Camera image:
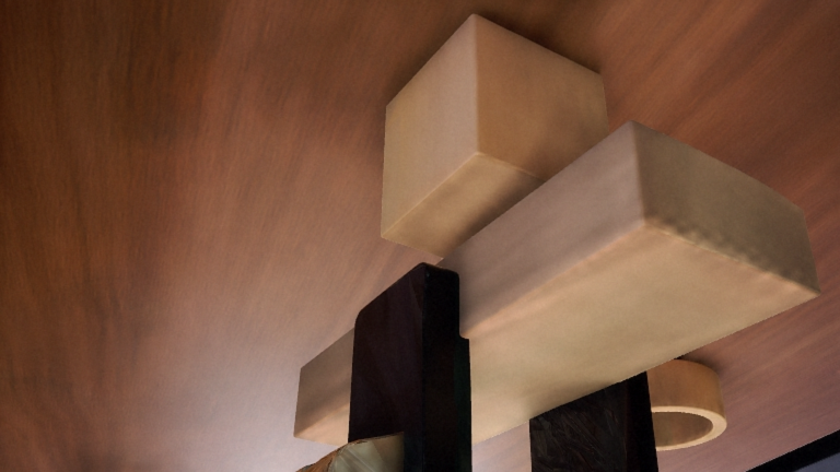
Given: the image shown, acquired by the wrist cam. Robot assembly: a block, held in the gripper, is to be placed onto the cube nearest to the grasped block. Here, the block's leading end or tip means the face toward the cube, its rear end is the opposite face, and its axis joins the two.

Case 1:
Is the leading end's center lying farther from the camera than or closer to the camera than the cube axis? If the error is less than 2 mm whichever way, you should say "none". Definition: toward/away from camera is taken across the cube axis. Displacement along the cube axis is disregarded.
farther

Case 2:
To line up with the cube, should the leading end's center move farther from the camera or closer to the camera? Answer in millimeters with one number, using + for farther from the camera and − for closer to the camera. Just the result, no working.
-2.5

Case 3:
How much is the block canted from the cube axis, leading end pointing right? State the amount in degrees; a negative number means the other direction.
1

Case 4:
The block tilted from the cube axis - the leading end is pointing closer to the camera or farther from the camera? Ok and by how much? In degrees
closer, 1 degree

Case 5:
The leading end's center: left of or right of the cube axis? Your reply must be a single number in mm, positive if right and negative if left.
0.6

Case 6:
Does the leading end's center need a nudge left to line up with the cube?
yes
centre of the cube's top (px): [496, 225]
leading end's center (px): [502, 294]
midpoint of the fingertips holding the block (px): [500, 320]
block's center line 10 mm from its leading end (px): [504, 352]
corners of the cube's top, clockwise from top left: [376, 238], [477, 151], [624, 211], [512, 284]
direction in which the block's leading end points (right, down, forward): [0.03, -0.86, 0.51]
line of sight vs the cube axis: 58 degrees
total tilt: 1 degree
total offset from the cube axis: 2.6 mm
